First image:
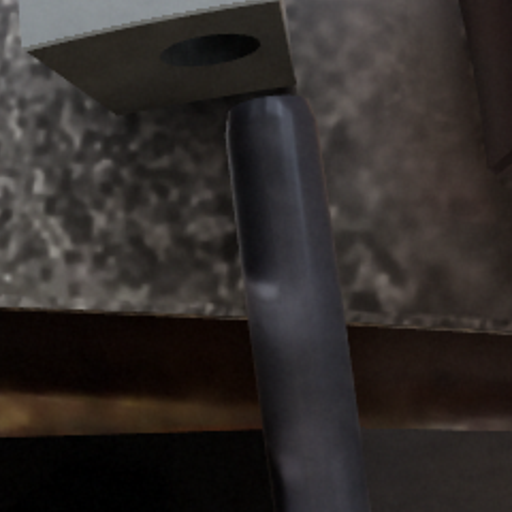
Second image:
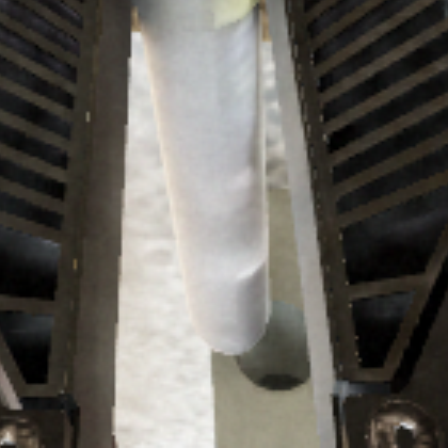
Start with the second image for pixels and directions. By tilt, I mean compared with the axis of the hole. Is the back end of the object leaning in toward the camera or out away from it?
toward

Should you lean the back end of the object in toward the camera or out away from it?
away

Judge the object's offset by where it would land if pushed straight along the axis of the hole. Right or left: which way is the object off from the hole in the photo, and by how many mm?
Left, 8.8 mm
